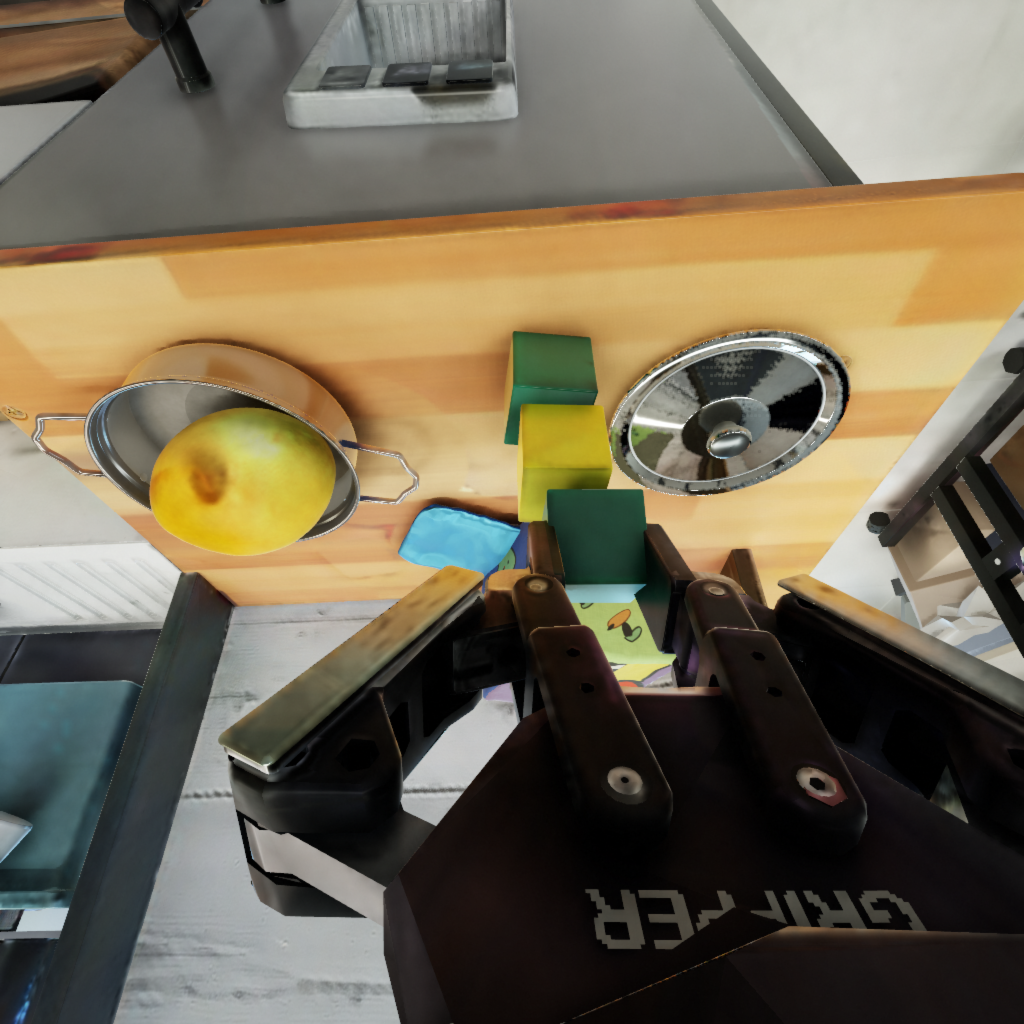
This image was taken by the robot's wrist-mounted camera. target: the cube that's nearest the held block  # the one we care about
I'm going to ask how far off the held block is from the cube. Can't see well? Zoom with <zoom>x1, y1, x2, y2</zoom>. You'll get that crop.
<zoom>490, 400, 730, 640</zoom>
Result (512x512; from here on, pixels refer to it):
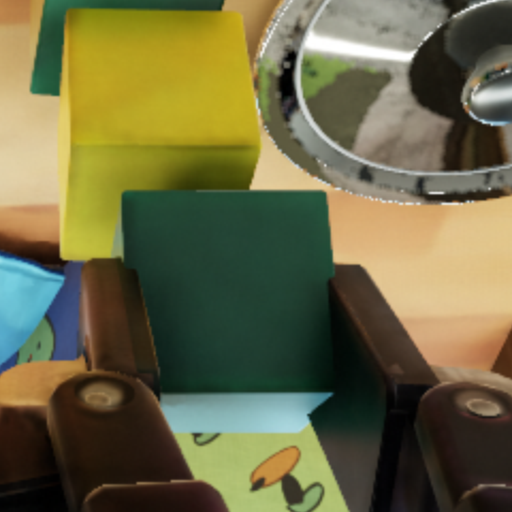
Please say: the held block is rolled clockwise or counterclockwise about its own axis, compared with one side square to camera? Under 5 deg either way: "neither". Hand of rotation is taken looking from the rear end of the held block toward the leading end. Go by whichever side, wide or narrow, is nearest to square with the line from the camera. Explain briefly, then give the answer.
Across its leading end, its midline runs from (114, 225) to (305, 224)
Square to the camera, that would run from (115, 230) to (307, 219)
So it's rolled about 9° clockwise
So: Clockwise
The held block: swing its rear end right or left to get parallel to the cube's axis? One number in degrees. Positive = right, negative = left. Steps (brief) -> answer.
Leading end at (210, 225)
20 mm back along its center line: (217, 353)
If it were straight, that would be at (223, 338)
The difference has a component of 6.6 px left
At about 7.01 px/mm, that's 6.6 / 7.01 = 0.9 mm
Its rear end leans asin(0.9 / 20) = 3° that way, so its leading end points right
So: 3
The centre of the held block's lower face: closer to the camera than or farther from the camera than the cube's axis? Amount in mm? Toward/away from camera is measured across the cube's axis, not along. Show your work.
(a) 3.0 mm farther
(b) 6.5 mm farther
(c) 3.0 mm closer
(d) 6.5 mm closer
Leading end at (210, 225), cube at (156, 208)
Gap along the axis ≈ 6.3 mm
Pushed straight on, it lands at (206, 192)
Its miss has a component of 11.4 px closer to the camera
Scale that way ≈ 3.84 px/mm
Offset = 11.4 / 3.84 = 3.0 mm
So: c
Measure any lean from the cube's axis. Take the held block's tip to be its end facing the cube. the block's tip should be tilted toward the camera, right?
no
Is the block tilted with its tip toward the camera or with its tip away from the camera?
It's tilted 15° with its tip toward the camera.
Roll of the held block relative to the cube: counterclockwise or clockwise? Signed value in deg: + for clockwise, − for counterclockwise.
-3
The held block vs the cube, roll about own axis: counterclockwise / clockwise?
Counterclockwise
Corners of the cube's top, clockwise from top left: (72, 141), (266, 147), (227, 266), (59, 262)
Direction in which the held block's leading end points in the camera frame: [0.00, -0.94, 0.34]
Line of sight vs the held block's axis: 69 deg
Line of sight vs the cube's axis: 53 deg
